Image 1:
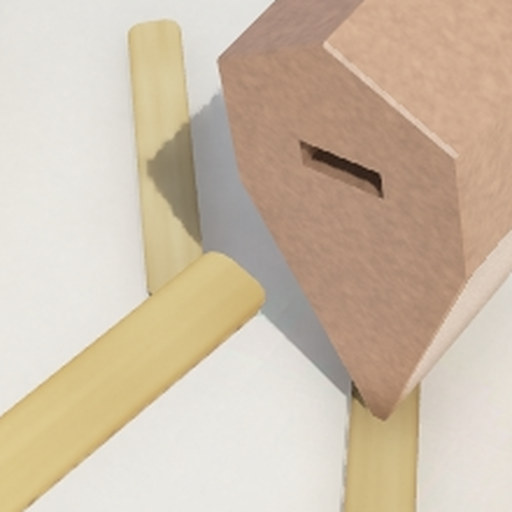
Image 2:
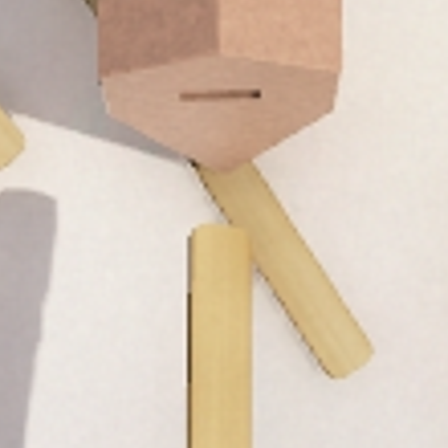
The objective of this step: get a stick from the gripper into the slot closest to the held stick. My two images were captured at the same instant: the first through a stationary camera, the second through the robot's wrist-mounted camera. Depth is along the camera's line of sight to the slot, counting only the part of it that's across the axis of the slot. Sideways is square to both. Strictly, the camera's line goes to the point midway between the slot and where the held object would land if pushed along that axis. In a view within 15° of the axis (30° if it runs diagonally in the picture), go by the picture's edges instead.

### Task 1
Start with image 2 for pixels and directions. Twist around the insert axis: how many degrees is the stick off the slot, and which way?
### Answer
22.5°, clockwise
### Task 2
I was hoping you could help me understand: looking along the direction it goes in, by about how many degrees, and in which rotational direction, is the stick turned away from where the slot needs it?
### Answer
22.5° clockwise
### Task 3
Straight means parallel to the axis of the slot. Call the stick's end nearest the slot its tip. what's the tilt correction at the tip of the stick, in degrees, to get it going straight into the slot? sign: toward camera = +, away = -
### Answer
+10.4°
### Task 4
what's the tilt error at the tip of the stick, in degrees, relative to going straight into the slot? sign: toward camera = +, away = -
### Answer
-10.4°
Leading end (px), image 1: (242, 274)
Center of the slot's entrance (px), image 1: (341, 169)
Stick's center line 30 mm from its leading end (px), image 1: (74, 412)
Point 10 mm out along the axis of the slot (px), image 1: (293, 221)
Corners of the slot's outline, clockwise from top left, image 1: (298, 139), (380, 173), (383, 199), (303, 165)
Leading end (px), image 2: (220, 226)
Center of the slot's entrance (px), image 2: (220, 95)
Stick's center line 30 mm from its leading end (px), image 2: (218, 419)
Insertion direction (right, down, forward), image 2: [0.00, -1.00, 0.08]
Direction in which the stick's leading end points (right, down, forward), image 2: [0.02, -0.97, 0.26]
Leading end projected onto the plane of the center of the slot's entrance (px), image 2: (219, 95)
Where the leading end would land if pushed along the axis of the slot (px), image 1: (339, 168)
